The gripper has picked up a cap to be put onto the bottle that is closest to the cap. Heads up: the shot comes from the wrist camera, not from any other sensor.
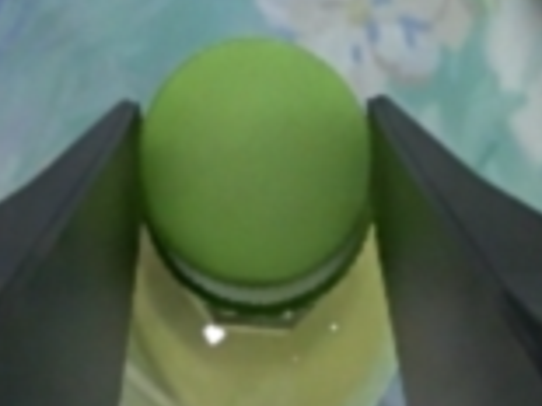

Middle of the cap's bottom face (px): (257, 182)
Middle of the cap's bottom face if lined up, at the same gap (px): (262, 221)
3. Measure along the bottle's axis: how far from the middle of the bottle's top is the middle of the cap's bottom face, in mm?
Can't tell exactly from nearly end-on: probably 0 to 17 mm. A look from the side would settle it.
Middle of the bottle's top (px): (258, 228)
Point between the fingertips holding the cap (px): (244, 120)
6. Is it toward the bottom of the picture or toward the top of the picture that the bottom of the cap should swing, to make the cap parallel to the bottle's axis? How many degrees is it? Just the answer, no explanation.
Up, 1°
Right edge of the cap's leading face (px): (377, 181)
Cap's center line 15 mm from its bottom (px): (255, 161)
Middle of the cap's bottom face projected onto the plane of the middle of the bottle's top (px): (253, 191)
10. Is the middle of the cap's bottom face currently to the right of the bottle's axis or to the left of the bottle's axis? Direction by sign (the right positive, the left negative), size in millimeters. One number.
-1
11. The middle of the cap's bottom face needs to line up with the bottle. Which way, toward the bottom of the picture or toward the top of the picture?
Down
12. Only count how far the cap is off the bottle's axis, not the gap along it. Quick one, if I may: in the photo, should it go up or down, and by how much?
Down, 5 mm
